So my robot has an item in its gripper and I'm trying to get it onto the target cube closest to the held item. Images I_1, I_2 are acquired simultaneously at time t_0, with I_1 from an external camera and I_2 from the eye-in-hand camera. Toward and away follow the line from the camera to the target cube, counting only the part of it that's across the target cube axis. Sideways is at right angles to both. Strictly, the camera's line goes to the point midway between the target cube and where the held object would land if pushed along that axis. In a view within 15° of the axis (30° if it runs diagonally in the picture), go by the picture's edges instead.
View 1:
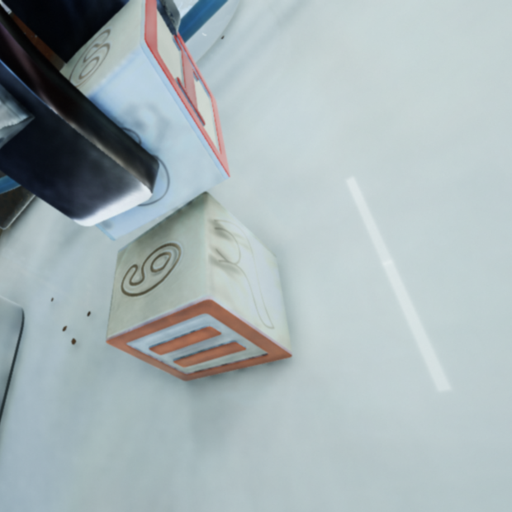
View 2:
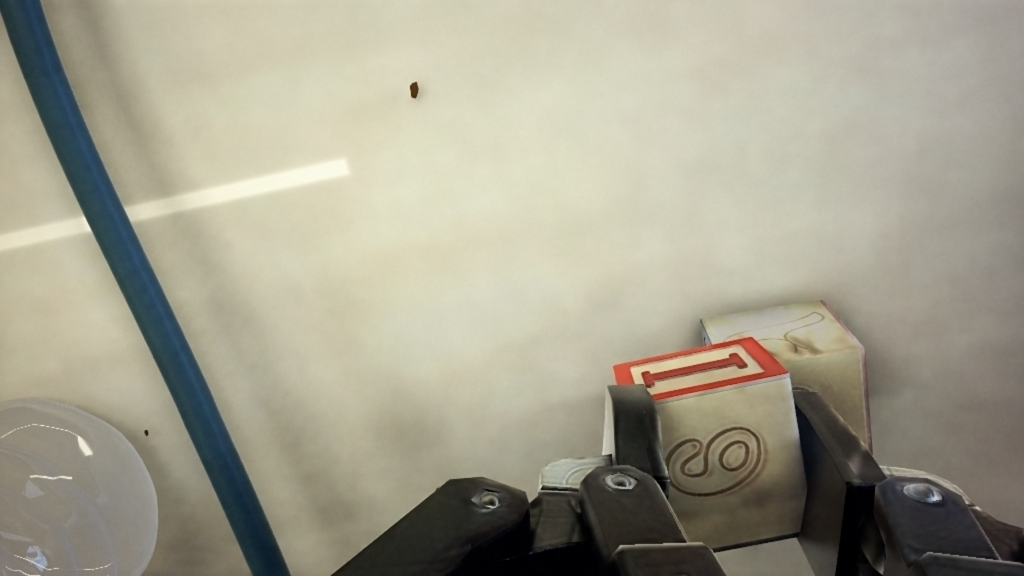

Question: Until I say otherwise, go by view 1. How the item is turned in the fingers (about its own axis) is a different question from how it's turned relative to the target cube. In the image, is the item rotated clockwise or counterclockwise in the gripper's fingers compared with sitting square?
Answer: counterclockwise
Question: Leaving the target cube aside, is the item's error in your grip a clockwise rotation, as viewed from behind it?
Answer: No
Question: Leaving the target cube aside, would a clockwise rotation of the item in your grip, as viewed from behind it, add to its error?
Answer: No
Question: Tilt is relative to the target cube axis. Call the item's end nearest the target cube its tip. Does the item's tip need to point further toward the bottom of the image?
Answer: No
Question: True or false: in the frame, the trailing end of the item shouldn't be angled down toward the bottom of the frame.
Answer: False
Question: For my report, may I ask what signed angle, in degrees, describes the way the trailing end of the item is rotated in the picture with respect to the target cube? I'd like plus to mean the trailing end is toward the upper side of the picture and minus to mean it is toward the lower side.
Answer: +6°
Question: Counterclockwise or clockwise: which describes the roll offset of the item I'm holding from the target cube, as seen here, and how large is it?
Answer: Counterclockwise, 2°.
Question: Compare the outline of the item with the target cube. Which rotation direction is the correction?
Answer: Clockwise
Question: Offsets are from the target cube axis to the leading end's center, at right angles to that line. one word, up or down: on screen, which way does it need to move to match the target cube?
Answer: down
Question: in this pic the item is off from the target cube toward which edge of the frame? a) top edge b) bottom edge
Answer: a
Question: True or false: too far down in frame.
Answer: False
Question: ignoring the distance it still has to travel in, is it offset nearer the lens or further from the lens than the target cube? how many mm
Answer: further from the lens, 15.3 mm
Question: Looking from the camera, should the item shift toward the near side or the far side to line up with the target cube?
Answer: Near side
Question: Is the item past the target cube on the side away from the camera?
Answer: Yes
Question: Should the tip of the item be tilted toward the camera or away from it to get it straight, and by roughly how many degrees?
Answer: Toward the camera, 6°
